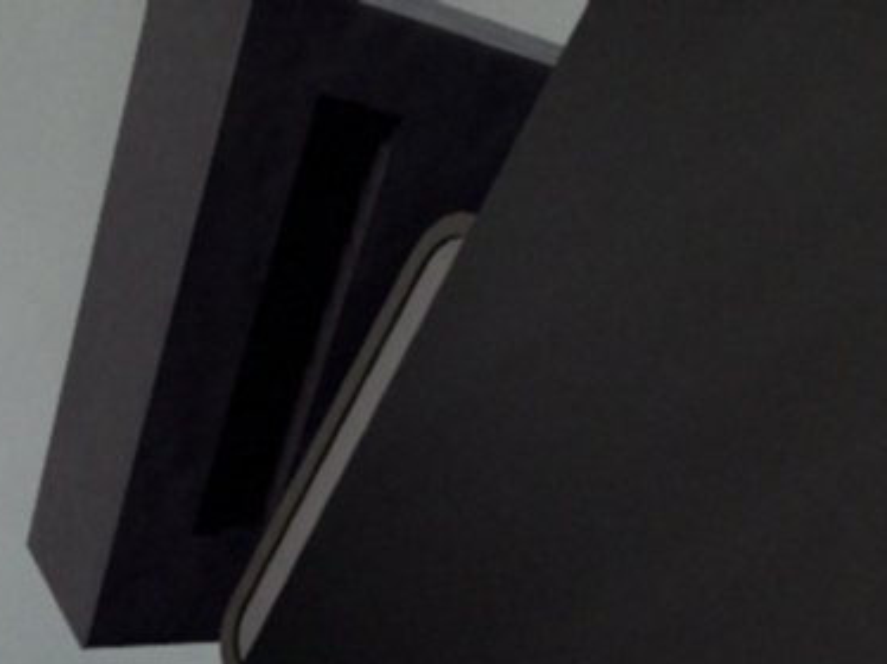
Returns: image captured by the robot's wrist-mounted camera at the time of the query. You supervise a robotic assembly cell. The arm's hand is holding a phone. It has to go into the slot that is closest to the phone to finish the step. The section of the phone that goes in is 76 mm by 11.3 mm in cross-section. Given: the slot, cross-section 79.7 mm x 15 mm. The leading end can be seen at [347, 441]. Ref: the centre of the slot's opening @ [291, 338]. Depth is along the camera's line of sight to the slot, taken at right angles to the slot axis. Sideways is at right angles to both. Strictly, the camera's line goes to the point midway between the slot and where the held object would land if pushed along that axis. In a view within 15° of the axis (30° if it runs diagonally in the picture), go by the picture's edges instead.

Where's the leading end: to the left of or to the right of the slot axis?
Left

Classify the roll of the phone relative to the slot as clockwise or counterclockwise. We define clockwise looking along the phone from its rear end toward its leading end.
Clockwise

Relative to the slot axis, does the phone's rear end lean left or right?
Right

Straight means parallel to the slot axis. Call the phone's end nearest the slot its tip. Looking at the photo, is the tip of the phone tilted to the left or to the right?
To the left.

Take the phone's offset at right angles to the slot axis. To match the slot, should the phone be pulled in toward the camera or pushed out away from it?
Pushed out
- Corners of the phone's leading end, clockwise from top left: [427, 222], [482, 251], [277, 636], [216, 625]
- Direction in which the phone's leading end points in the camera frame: [-0.60, -0.51, 0.62]
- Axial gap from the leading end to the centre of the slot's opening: 35.1 mm
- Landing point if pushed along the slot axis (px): [252, 334]
